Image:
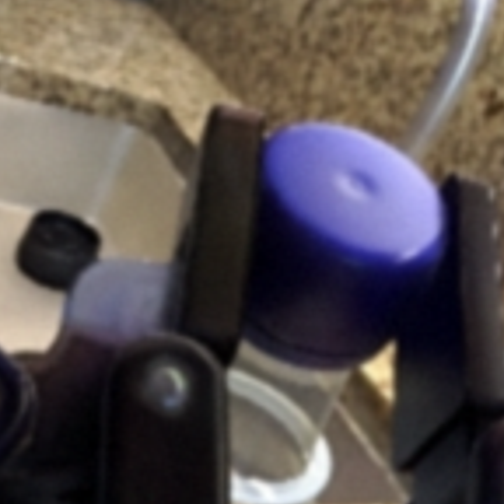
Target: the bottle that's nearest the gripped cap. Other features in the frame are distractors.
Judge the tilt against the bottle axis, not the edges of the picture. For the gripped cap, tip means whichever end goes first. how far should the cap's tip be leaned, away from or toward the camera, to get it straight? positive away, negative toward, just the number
-19°

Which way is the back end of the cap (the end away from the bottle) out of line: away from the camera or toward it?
Toward it
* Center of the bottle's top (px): (282, 336)
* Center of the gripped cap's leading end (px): (300, 293)
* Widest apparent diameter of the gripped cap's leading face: 203 px
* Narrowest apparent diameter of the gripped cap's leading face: 137 px
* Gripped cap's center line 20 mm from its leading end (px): (352, 194)
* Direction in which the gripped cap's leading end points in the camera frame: [-0.37, 0.70, 0.61]
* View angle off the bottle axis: 64 degrees
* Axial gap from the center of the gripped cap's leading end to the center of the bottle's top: 7.7 mm
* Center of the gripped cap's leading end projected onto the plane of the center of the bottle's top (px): (279, 335)
